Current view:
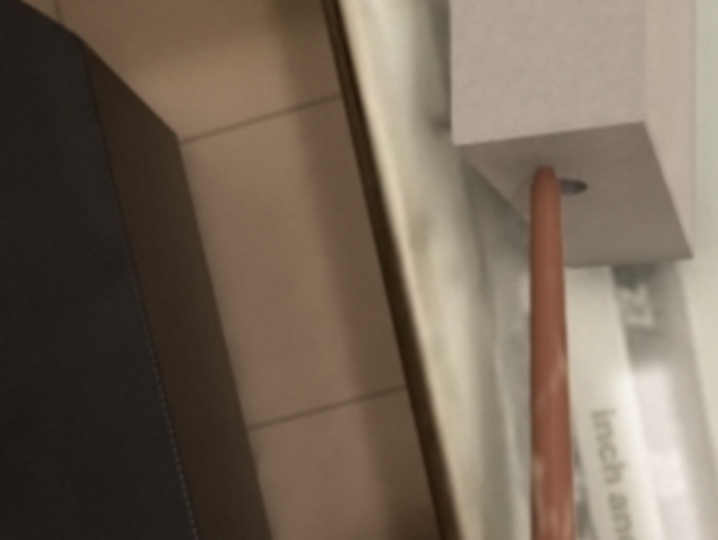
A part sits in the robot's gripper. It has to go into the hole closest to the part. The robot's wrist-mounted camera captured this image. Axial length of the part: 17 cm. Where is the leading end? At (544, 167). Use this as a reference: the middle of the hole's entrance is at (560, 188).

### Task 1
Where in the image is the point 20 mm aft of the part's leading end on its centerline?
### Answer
(549, 368)
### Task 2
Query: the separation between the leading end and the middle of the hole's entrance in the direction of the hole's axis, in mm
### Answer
0.2
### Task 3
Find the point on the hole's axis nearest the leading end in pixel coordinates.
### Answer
(560, 190)
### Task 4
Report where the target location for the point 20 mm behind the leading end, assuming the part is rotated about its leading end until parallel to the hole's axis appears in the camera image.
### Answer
(546, 367)
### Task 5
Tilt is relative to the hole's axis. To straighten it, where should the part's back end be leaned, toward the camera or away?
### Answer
It should be leaned toward the camera.
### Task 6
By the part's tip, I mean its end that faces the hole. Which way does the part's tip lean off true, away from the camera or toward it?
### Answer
Toward
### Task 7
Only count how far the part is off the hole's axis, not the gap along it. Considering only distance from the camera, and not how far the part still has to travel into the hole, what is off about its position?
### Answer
It is too close to the camera
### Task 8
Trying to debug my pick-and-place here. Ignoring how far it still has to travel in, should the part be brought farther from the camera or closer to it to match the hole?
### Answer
Farther
